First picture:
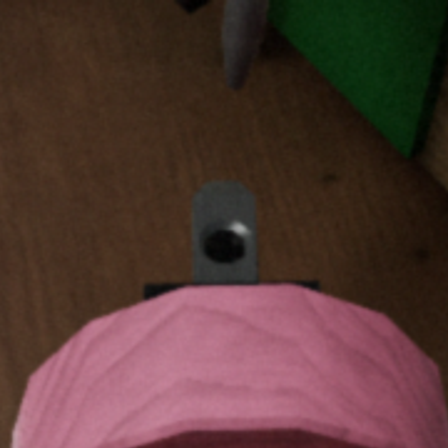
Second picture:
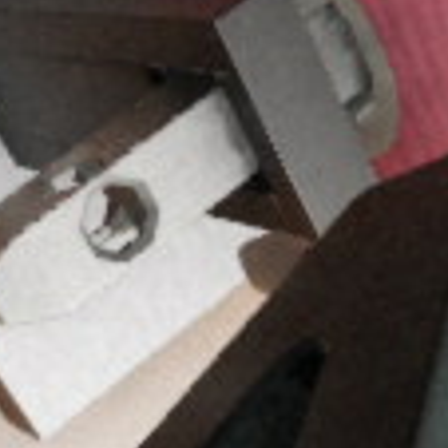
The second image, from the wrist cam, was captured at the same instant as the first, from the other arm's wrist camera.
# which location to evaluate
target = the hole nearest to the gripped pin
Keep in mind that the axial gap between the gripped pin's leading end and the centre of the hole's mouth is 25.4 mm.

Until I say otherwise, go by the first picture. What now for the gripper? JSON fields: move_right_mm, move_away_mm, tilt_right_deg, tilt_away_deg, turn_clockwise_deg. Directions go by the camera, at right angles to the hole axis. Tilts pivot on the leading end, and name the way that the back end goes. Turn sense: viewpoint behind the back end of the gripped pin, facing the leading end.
{"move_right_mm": -0.5, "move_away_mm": -0.1, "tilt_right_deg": -7, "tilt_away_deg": -10, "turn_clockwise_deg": 0}
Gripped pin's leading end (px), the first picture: (234, 86)
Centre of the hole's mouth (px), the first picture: (225, 242)
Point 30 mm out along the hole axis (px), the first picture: (232, 51)
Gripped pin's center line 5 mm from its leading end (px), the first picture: (240, 44)
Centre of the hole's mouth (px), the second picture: (120, 219)
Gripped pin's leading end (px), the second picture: (249, 253)
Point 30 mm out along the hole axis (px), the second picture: (281, 265)
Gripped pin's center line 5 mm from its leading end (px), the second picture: (270, 261)
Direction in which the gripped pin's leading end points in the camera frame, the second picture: [-0.41, -0.21, 0.89]
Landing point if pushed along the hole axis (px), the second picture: (117, 215)
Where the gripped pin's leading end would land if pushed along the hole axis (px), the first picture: (228, 241)
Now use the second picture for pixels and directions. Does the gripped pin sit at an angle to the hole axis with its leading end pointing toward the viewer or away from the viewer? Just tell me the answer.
Away
